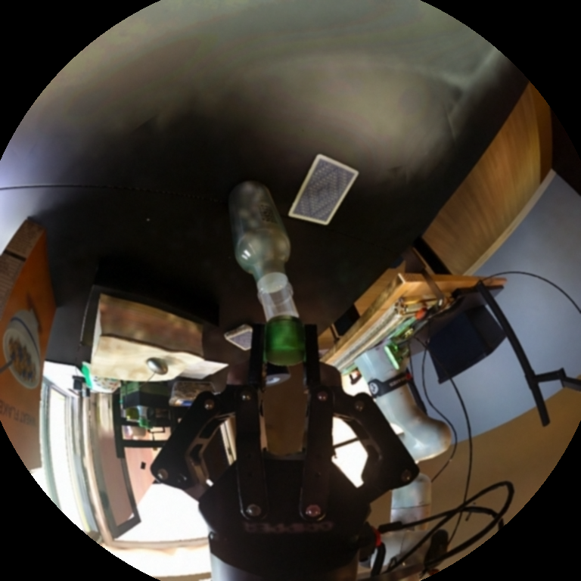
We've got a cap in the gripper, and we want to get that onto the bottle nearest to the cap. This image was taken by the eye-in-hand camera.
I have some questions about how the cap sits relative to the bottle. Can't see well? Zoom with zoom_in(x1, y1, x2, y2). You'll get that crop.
zoom_in(230, 290, 330, 390)
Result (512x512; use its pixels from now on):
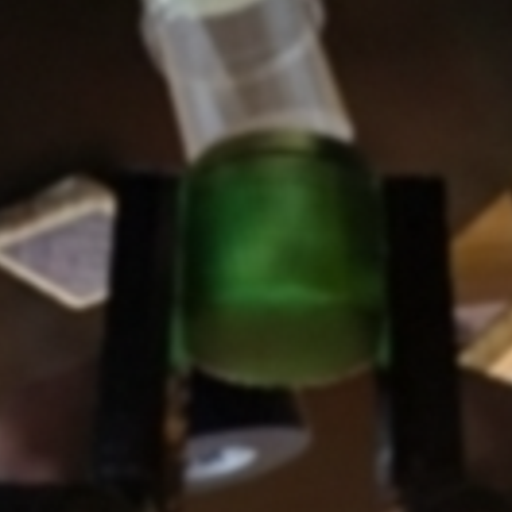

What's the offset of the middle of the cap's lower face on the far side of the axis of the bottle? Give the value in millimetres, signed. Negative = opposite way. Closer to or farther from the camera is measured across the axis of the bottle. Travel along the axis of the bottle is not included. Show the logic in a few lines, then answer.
Leading end at [284, 187], bottle at [273, 155]
Gap along the axis ≈ 3.8 mm
Pushed straight on, it lands at [276, 162]
Its miss has a component of 8.1 px farther from the camera
Scale that way ≈ 3.65 px/mm
Offset = 8.1 / 3.65 = 2.2 mm
So: 2.2

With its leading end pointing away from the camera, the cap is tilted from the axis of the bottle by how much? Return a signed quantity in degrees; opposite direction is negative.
10

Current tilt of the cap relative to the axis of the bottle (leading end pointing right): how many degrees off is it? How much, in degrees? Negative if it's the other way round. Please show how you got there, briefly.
Leading end at [284, 187]
20 mm back along its center line: [281, 326]
If it were straight, that would be at [327, 330]
The difference has a component of 42.8 px left
At about 8.55 px/mm, that's 42.8 / 8.55 = 5.0 mm
Its rear end leans asin(5.0 / 20) = 14° that way, so its leading end points right
So: 14
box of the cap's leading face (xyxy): [184, 127, 383, 240]
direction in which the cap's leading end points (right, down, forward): [0.00, -0.71, 0.70]
